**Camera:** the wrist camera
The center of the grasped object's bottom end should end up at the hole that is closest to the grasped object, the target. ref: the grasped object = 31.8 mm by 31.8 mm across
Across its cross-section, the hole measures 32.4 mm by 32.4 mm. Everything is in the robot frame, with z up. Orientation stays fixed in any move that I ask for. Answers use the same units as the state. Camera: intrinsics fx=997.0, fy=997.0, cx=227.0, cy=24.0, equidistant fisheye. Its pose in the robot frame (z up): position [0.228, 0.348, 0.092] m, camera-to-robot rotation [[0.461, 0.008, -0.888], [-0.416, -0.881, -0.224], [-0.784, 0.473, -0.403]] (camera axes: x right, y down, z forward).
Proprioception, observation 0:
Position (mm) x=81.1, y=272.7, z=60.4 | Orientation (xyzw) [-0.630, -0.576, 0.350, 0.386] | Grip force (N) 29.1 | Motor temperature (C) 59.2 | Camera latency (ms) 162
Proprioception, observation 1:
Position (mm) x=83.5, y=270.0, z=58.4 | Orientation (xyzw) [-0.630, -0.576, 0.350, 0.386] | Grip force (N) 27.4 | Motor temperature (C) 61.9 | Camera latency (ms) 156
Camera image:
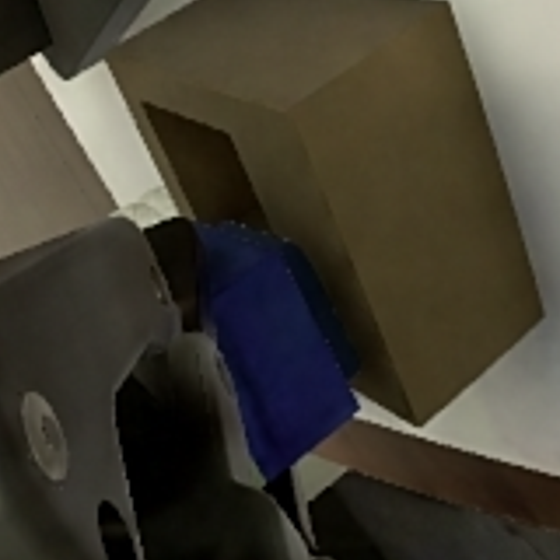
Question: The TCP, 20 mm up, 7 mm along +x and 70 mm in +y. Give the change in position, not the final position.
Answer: x=7.0, y=70.0, z=20.0
